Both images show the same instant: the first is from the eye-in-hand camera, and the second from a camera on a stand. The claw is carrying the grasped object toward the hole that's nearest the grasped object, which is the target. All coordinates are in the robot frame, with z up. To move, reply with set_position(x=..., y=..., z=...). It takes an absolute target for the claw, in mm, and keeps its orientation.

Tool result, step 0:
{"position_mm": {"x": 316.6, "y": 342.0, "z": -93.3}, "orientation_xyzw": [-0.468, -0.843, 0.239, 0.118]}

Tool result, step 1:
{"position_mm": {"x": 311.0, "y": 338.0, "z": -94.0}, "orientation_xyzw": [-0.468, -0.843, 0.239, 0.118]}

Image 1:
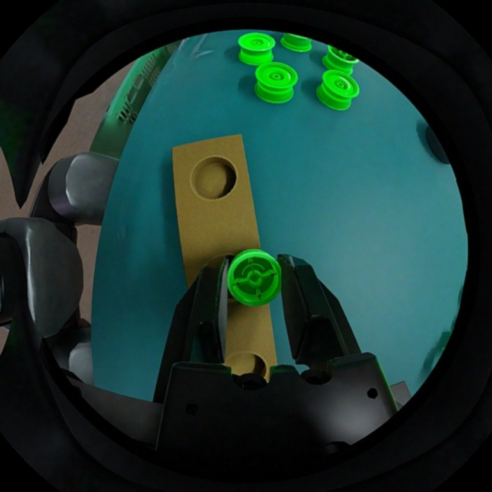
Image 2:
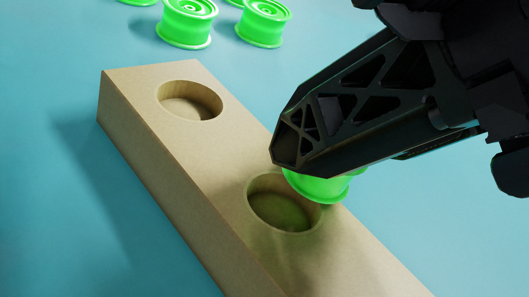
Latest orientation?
[-0.468, -0.843, 0.239, 0.118]

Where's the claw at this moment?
{"x": 311.0, "y": 338.0, "z": -94.0}

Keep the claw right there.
set_position(x=311.0, y=338.0, z=-94.0)
